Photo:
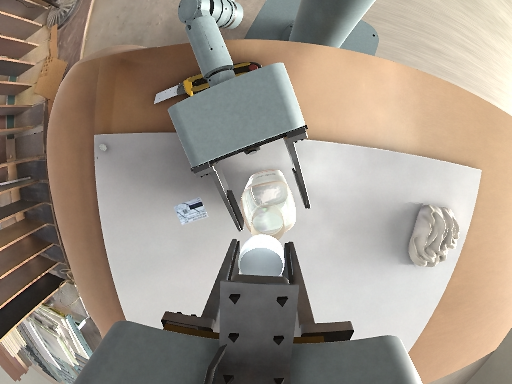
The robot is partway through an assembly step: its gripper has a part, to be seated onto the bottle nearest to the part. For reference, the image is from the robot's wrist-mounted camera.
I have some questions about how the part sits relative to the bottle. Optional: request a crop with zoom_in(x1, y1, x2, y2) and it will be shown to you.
zoom_in(190, 190, 300, 300)
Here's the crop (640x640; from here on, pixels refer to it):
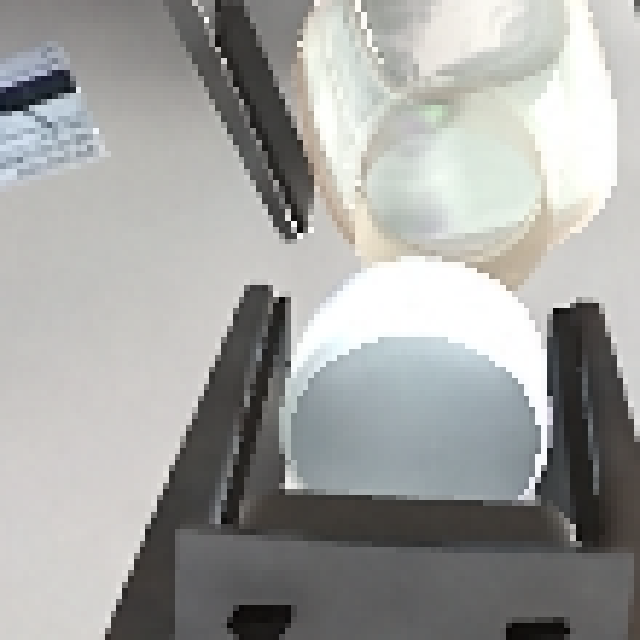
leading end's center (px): (419, 369)
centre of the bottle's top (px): (452, 223)
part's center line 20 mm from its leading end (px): (414, 442)
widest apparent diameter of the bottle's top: 199 px
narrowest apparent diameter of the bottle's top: 180 px
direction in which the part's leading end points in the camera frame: [0.06, -0.25, 0.97]
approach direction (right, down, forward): [0.05, -0.24, 0.97]
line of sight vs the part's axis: 30.2°
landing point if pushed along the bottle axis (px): (423, 293)
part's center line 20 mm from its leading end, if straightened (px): (415, 440)
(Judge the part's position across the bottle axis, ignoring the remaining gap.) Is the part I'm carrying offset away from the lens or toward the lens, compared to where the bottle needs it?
It's offset away from the lens.
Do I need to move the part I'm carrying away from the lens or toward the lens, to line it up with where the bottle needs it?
I need to move it toward the lens.
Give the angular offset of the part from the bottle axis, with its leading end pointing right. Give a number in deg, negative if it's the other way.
0.3
